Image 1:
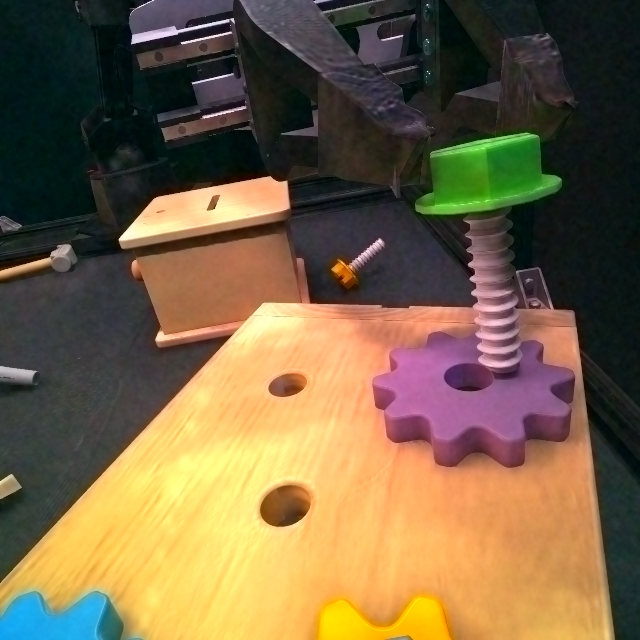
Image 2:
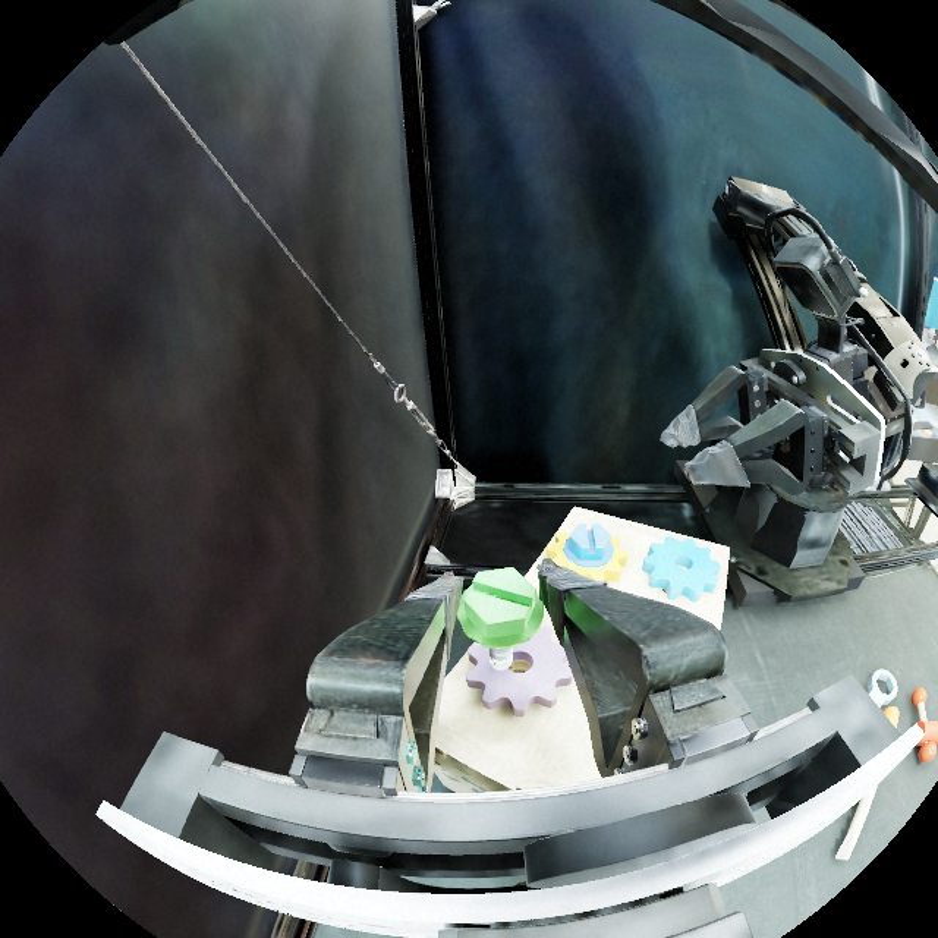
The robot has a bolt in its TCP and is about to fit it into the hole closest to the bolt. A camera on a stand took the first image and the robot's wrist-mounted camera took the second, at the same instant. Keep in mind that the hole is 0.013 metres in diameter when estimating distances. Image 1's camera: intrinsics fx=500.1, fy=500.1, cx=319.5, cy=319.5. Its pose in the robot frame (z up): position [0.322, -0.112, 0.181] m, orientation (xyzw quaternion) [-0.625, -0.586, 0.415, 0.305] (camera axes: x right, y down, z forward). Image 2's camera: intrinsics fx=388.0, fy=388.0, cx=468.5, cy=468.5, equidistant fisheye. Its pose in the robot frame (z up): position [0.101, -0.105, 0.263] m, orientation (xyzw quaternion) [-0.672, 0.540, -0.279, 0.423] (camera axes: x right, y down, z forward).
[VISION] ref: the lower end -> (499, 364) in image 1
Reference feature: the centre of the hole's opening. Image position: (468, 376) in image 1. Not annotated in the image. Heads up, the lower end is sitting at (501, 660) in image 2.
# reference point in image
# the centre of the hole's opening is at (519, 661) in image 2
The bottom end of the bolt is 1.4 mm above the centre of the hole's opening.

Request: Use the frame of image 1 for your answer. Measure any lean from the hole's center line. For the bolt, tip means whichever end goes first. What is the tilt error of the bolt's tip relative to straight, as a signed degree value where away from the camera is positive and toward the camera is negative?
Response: -7°

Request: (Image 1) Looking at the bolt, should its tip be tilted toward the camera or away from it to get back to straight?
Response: away

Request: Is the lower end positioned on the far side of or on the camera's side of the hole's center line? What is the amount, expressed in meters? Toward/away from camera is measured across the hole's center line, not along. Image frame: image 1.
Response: far side, 0.0039 m

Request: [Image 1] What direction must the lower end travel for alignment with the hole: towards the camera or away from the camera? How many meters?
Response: towards, 0.0039 m

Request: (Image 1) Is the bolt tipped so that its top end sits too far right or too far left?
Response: left

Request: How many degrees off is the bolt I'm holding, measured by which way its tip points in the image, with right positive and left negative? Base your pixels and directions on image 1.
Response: 5°

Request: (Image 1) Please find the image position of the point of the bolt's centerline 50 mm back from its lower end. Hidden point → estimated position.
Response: (482, 184)

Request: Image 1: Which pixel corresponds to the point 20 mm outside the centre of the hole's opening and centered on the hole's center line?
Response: (467, 313)

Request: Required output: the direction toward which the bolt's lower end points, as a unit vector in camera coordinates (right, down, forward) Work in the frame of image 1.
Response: [0.20, 0.92, 0.34]

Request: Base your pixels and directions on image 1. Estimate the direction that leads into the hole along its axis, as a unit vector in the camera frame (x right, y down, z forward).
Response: [0.16, 0.87, 0.47]

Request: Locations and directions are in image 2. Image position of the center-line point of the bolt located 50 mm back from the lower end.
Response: (500, 609)

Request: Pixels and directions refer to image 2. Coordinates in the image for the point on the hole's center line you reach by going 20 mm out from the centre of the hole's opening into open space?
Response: (520, 638)

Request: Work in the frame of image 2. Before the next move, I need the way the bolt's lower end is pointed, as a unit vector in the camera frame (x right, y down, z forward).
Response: [0.07, 0.79, 0.61]

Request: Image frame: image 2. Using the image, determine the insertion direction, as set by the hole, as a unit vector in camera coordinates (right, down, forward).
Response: [0.08, 0.87, 0.49]

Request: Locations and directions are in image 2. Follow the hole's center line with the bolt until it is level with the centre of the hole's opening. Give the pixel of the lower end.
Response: (501, 662)

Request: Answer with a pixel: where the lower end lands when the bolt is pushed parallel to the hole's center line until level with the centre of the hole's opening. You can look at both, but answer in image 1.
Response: (499, 368)

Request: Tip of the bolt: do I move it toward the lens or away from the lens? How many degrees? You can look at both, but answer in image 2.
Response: Toward the lens, 8°

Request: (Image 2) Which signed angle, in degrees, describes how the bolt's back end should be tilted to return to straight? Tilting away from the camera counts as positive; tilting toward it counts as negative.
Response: +8°
